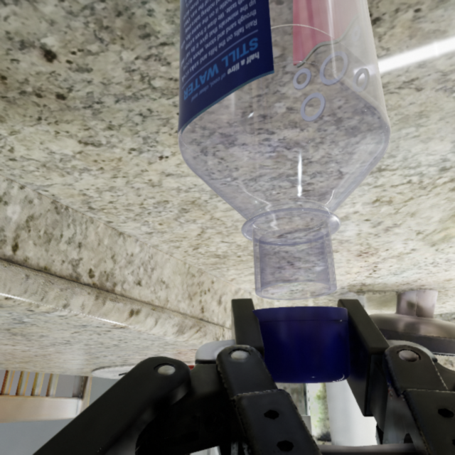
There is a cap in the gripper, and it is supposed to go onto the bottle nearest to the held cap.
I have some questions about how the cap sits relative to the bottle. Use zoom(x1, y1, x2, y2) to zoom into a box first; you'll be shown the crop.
zoom(230, 240, 380, 390)
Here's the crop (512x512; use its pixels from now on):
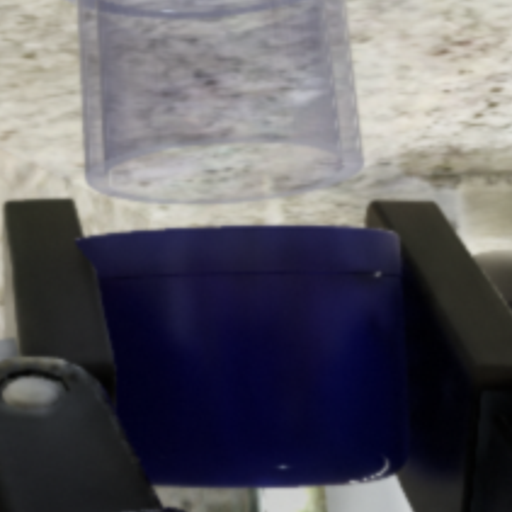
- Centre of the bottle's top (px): (223, 173)
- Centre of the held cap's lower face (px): (231, 238)
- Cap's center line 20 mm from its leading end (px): (242, 456)
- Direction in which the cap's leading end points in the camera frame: [-0.01, -0.97, 0.24]
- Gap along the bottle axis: 4.0 mm
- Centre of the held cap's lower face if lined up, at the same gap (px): (227, 216)
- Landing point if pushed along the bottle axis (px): (228, 197)
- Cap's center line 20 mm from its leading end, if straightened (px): (249, 455)
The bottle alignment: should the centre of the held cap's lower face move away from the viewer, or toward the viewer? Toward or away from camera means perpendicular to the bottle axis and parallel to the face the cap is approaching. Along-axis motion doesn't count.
Toward
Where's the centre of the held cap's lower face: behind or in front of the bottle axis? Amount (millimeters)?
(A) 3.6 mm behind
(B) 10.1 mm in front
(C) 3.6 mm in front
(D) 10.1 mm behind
D
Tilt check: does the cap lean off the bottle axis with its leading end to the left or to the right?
Right
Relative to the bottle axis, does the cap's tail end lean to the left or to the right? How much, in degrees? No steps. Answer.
Left, 2°
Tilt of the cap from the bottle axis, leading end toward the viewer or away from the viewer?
Toward
